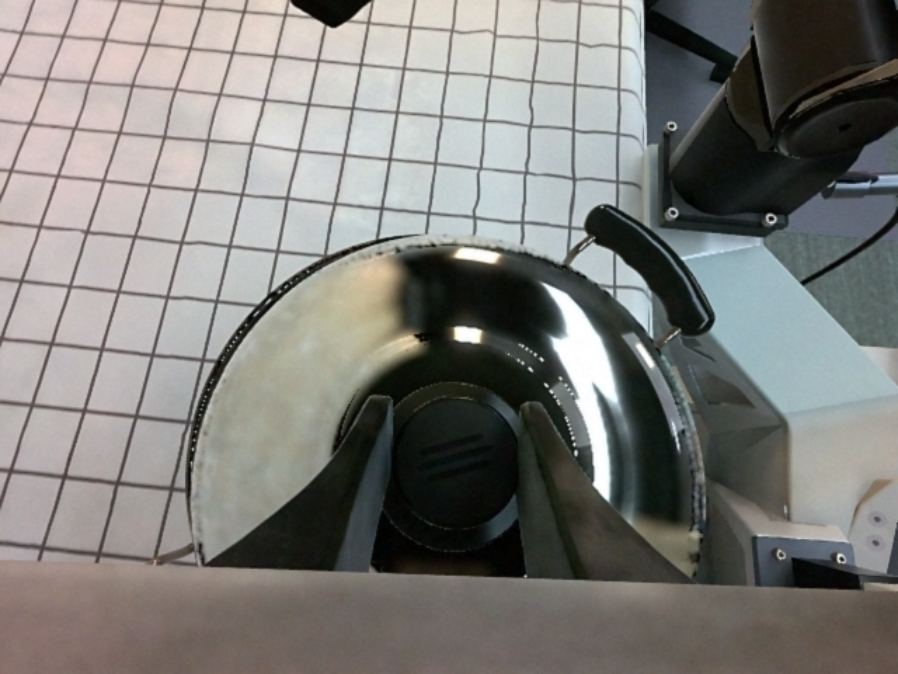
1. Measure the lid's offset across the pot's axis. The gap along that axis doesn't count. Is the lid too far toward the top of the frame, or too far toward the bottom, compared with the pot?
Too far toward the bottom
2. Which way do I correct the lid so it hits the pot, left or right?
left
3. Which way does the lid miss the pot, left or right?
right
